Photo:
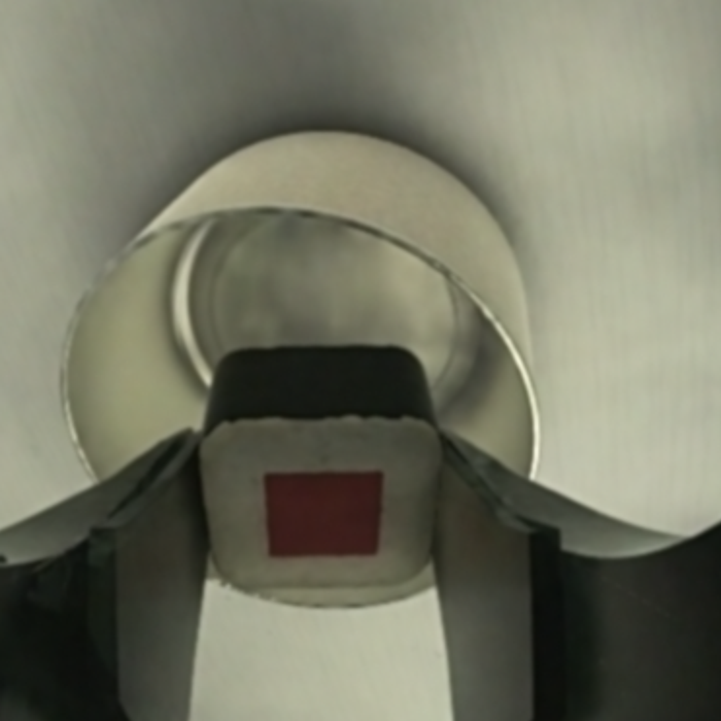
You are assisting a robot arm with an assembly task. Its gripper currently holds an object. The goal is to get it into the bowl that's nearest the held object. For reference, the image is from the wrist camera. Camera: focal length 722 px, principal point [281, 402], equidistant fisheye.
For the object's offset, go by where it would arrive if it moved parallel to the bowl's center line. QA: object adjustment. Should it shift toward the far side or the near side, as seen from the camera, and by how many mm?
Far side, 14.6 mm
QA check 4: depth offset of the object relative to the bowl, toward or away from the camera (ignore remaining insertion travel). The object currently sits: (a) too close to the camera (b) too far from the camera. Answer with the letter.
a
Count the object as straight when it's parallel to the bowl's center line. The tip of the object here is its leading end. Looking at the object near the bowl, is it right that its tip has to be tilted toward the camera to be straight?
Yes
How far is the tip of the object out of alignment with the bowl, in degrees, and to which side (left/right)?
11 degrees, left
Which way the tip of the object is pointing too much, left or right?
It points too much to the left.
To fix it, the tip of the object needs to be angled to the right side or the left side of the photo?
It needs to be angled to the right side.
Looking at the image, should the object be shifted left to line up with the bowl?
Yes
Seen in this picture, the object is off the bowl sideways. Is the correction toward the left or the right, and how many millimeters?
Toward the left, 5.8 mm
